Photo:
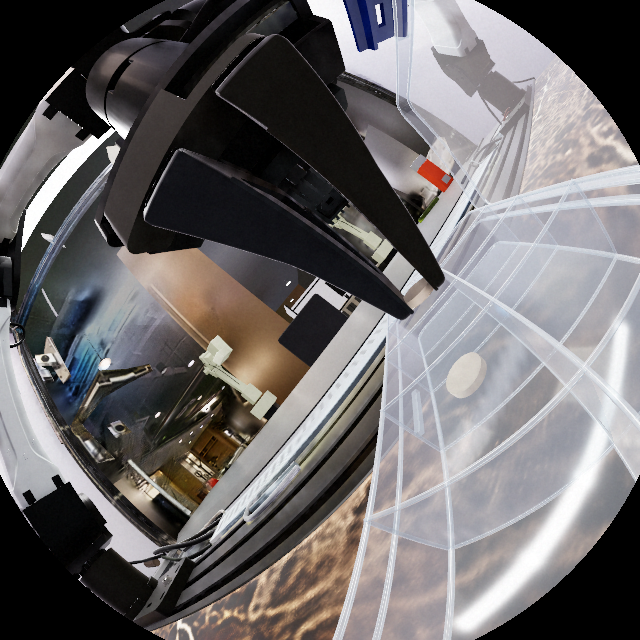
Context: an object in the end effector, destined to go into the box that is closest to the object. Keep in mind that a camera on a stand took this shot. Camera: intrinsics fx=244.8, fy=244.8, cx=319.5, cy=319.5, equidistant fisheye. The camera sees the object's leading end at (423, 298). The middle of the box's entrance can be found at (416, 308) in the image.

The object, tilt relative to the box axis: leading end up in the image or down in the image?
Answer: down
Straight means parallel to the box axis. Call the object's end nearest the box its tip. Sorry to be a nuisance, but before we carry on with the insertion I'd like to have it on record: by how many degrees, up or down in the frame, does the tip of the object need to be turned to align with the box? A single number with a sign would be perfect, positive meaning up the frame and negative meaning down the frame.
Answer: +6°
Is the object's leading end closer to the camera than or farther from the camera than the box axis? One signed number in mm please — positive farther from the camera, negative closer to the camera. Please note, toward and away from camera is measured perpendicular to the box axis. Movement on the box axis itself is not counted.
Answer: -4.0
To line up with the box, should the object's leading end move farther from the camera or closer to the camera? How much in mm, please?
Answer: 4.0 mm farther
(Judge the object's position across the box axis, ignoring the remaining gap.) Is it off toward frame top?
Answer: Yes
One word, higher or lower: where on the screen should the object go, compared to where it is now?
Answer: lower
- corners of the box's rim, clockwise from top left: (438, 268), (455, 278), (386, 356), (387, 329)
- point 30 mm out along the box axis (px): (343, 250)
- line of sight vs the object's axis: 74°
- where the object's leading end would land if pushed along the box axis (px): (426, 301)
